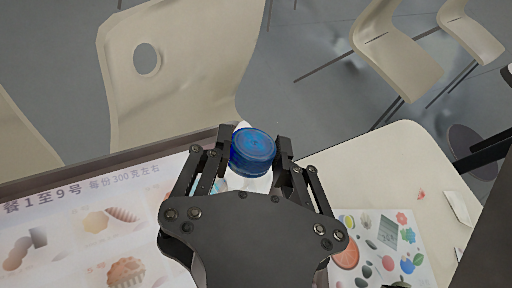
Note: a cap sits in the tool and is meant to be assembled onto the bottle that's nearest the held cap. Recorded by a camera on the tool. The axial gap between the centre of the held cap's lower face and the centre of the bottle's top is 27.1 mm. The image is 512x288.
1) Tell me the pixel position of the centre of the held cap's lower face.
(247, 160)
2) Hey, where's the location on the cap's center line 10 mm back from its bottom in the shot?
(251, 150)
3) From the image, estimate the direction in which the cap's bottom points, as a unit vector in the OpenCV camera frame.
[-0.28, 0.69, 0.67]
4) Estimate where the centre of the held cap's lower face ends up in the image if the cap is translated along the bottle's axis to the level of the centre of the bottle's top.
(236, 174)
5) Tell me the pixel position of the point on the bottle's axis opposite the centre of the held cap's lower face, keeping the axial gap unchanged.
(246, 160)
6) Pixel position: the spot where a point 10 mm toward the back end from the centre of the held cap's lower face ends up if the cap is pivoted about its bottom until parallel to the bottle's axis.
(252, 154)
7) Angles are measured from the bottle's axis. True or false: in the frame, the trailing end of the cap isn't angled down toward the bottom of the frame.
True
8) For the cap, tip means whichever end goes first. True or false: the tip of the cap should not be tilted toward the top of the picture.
False
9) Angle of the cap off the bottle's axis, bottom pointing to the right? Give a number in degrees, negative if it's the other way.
3
